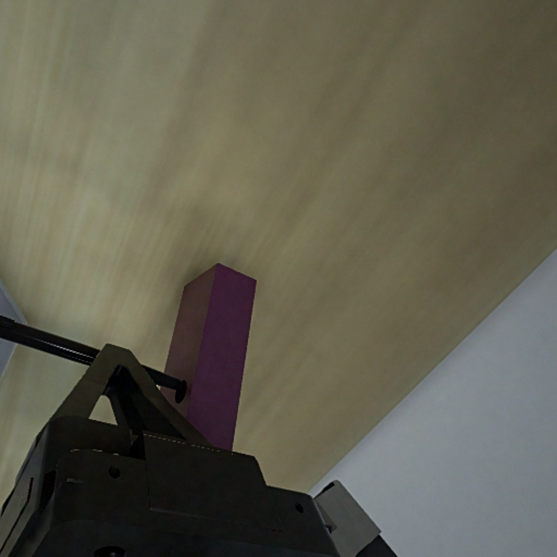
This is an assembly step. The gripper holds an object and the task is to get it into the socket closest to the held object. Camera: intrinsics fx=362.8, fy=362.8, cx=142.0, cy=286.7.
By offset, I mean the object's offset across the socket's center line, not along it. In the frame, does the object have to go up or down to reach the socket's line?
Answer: It has to go down in the frame.
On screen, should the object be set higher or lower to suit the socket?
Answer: lower
